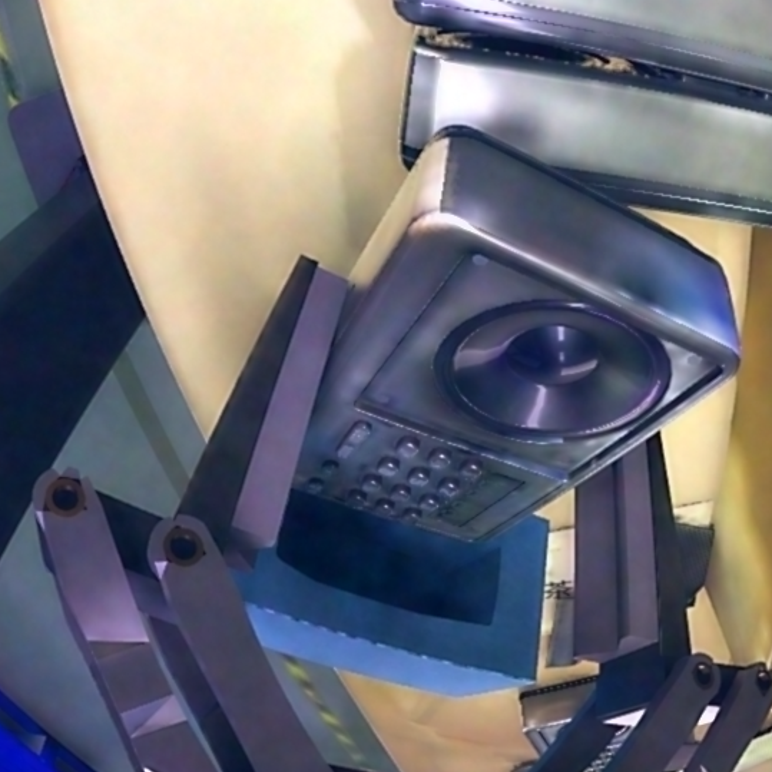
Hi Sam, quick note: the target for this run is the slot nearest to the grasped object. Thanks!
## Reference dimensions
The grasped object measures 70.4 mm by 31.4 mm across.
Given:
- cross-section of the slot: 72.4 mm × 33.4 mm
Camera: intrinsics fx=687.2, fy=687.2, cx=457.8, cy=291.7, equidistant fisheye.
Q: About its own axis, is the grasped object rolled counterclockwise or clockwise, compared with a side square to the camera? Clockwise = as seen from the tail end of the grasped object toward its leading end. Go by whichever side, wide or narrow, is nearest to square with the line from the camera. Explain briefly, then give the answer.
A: Across its leading end, its midline runs from (277, 439) to (475, 506)
Square to the camera, that would run from (303, 399) to (457, 550)
So it's rolled about 30° counterclockwise
So: Counterclockwise

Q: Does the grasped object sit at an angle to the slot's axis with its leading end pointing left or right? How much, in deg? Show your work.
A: Leading end at (379, 475)
50 mm back along its center line: (457, 397)
If it were straight, that would be at (461, 401)
The difference has a component of 4.6 px left
At about 3.86 px/mm, that's 4.6 / 3.86 = 1.2 mm
Its tail end leans asin(1.2 / 50) = 1° that way, so its leading end points right
So: Right, 1 deg

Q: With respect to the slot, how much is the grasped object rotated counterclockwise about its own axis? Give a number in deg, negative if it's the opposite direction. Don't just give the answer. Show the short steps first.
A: Across its leading end, its midline runs from (277, 439) to (475, 506)
Matched to the slot, that would run from (278, 436) to (474, 509)
So it's rolled about 2° counterclockwise
So: 2

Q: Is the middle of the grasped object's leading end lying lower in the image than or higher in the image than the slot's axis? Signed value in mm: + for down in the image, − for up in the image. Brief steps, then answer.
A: Leading end at (379, 475), slot at (396, 553)
Gap along the axis ≈ 13.1 mm
Pushed straight in, it lands at (363, 490)
Its miss has a component of 56.1 px up in the image
Scale that way ≈ 3.03 px/mm
Offset = 56.1 / 3.03 = 18.5 mm
So: -18.5

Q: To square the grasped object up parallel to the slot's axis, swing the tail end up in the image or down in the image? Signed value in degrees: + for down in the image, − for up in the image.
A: 1

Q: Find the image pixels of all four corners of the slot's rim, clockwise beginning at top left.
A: (299, 465), (503, 538), (492, 633), (270, 565)

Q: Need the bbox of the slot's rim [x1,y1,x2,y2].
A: [270, 465, 503, 633]

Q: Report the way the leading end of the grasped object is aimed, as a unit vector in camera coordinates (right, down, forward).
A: [-0.45, 0.58, 0.68]

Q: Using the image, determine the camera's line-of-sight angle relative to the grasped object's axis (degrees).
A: 31 deg

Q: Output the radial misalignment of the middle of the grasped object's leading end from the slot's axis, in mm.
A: 22.2 mm
